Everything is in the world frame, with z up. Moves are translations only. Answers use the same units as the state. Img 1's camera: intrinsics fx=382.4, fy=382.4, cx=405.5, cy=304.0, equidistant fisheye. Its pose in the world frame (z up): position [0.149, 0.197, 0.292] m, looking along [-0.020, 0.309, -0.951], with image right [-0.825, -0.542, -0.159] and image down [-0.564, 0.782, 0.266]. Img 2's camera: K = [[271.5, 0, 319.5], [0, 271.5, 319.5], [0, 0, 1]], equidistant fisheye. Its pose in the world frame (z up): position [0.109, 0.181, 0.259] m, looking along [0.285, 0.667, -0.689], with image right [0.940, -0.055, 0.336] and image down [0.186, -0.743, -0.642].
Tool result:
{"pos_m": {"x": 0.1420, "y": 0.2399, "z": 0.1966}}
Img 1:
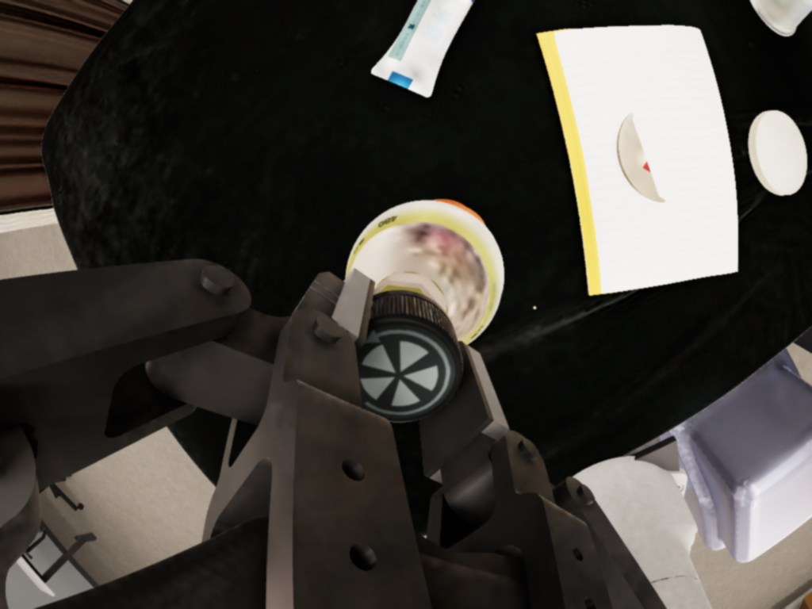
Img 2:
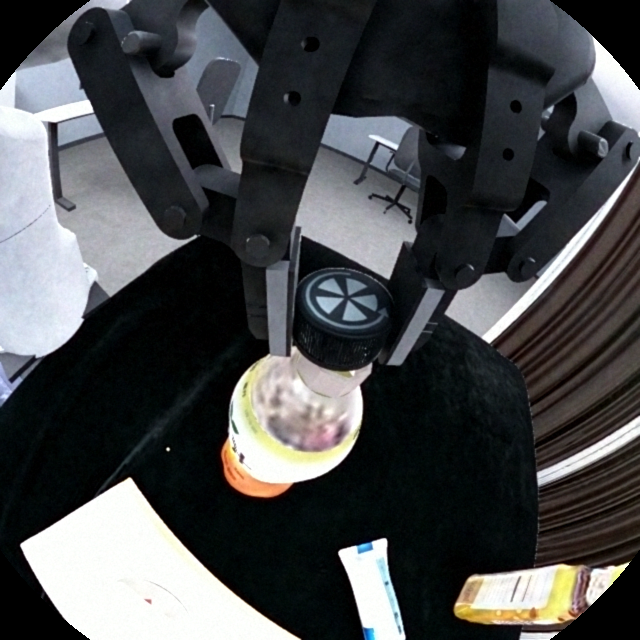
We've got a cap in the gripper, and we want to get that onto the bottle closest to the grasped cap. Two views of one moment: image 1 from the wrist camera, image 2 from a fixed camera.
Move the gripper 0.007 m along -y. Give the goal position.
{"x": 0.1420, "y": 0.2329, "z": 0.1966}
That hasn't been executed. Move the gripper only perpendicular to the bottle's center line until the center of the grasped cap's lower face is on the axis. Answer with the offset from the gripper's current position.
{"x": 0.0026, "y": -0.0038, "z": 0.0000}
